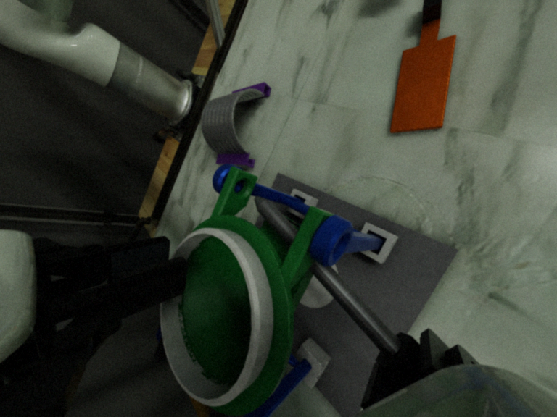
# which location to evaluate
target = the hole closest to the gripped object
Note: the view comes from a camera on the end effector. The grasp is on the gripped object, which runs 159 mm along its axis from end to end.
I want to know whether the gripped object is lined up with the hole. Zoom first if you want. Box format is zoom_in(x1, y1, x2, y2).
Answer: zoom_in(210, 140, 310, 240)
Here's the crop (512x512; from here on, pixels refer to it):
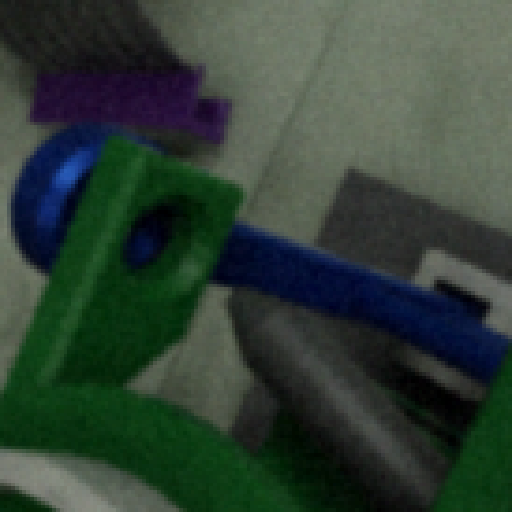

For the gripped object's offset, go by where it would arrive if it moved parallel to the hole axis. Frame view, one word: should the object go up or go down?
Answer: up

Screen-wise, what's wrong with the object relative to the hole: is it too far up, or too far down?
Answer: It's too far down on the screen.

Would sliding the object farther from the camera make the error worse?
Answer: Yes

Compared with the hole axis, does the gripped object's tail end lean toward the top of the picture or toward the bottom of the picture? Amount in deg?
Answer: down, 15°

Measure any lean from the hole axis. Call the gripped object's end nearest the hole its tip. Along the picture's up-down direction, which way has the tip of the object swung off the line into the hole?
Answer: Upward

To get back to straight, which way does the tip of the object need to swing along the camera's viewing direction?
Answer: Away from the camera

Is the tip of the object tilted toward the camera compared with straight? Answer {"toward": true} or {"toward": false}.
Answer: {"toward": true}
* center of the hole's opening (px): (168, 248)
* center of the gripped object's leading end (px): (236, 295)
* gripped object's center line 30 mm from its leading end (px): (362, 433)
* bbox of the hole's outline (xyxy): [123, 198, 210, 297]
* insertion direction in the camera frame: [-0.70, -0.41, 0.59]
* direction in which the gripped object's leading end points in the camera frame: [-0.64, -0.68, 0.37]
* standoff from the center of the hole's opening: 12.1 mm
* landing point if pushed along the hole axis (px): (187, 266)
